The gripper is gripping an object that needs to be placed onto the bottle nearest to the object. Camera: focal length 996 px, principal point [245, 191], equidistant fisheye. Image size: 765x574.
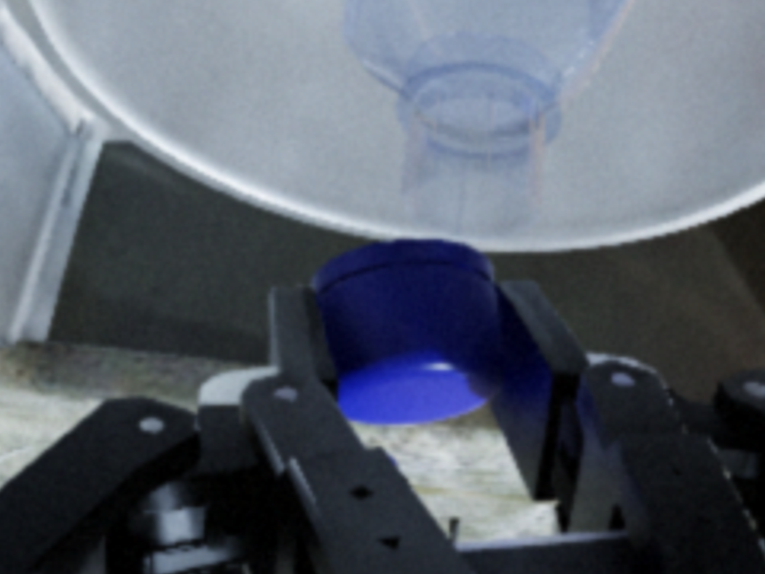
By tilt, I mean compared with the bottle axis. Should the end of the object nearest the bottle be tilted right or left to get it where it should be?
right
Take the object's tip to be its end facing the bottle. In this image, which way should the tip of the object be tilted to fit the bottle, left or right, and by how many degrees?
Right, 13 degrees
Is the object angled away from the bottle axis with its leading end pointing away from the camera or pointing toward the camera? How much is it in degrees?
Away, 2°
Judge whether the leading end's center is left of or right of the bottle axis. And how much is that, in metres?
Left, 0.0107 m
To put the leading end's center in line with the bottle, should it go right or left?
Right
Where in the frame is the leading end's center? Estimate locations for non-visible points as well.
[401, 281]
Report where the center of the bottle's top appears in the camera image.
[470, 209]
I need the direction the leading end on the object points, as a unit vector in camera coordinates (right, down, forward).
[-0.03, -0.86, 0.51]
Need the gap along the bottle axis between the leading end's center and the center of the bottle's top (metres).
0.0161 m
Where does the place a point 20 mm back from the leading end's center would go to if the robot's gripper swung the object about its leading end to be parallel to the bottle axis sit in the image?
[386, 391]
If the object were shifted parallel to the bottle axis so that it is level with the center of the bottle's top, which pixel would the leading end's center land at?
[412, 199]
